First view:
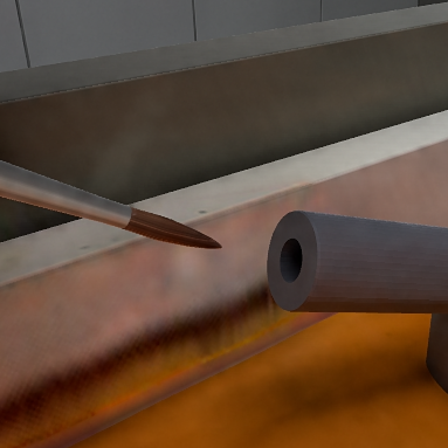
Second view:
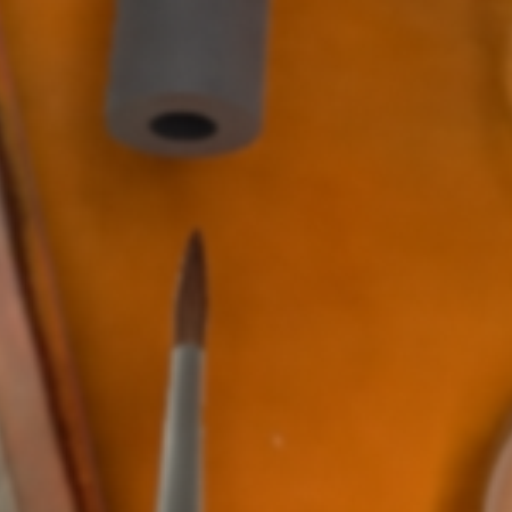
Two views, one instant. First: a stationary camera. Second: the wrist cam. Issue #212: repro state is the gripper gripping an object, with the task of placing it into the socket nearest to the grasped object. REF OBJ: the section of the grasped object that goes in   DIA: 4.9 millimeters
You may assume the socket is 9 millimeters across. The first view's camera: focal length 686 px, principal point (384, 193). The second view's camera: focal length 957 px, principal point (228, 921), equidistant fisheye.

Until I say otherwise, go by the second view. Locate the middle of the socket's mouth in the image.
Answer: (183, 126)
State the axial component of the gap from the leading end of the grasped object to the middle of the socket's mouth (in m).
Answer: 0.0171 m
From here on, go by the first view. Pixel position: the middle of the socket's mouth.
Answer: (290, 260)
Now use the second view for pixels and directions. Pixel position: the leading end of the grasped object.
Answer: (196, 228)
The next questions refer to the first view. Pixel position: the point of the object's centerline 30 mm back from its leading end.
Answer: (55, 196)
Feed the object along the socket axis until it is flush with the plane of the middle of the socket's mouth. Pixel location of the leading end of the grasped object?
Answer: (302, 252)
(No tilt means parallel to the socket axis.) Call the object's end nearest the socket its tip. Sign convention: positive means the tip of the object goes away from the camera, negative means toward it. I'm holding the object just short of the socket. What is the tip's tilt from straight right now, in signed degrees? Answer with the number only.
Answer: 7
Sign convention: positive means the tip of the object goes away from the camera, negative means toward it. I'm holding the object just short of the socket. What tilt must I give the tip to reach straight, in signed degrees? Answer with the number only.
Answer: -7
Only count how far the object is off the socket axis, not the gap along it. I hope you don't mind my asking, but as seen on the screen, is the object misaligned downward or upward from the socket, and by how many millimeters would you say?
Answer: Upward, 1.7 mm
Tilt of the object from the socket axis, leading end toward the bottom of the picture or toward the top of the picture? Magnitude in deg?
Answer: Down, 11 deg
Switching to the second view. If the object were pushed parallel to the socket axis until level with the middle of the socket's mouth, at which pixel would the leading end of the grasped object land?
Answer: (204, 115)
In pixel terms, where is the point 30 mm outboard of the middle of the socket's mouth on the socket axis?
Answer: (169, 328)
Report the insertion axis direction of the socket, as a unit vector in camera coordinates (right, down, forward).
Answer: [0.05, -0.94, -0.33]
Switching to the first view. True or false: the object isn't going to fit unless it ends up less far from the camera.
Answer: False
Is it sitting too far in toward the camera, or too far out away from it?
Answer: Too far in toward the camera
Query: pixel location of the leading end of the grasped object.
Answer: (221, 246)
